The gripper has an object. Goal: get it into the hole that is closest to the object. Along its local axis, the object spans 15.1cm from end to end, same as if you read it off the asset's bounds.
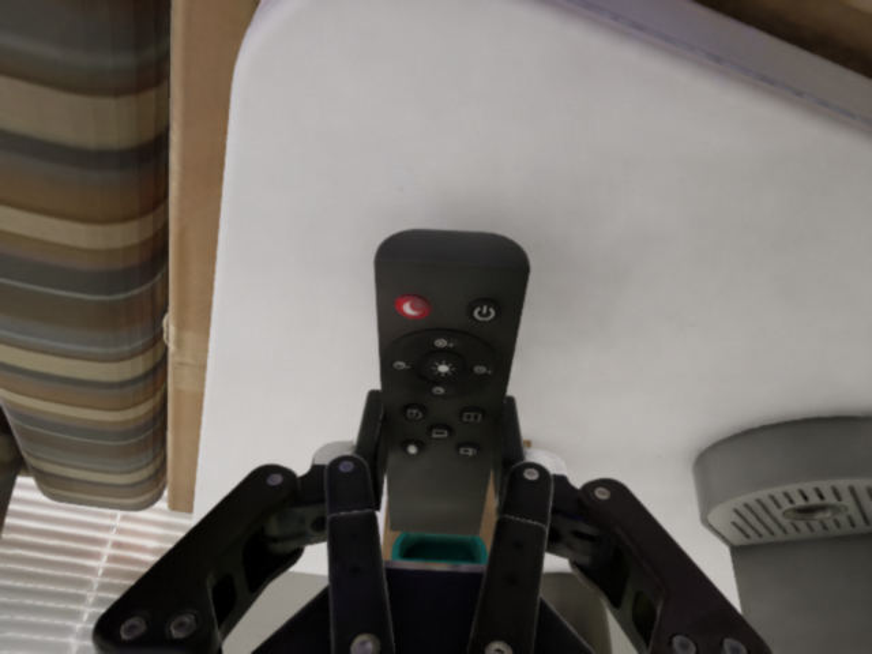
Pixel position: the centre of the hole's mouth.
[440, 544]
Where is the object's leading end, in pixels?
[435, 519]
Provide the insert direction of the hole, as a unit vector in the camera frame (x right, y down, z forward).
[-0.02, 0.55, 0.83]
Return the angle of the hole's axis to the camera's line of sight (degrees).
14
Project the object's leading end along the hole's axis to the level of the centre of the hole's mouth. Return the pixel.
[434, 540]
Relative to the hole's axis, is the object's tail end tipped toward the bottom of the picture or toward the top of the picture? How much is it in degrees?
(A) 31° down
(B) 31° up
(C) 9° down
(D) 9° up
D
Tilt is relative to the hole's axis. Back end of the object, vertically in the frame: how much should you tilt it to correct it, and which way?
9°, down
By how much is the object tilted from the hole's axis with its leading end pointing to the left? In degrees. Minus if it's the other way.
1
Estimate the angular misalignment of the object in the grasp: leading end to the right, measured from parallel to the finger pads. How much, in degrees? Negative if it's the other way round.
-1
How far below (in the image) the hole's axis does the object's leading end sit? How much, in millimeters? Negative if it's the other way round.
-1.8
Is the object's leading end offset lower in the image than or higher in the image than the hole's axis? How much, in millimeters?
1.8 mm higher
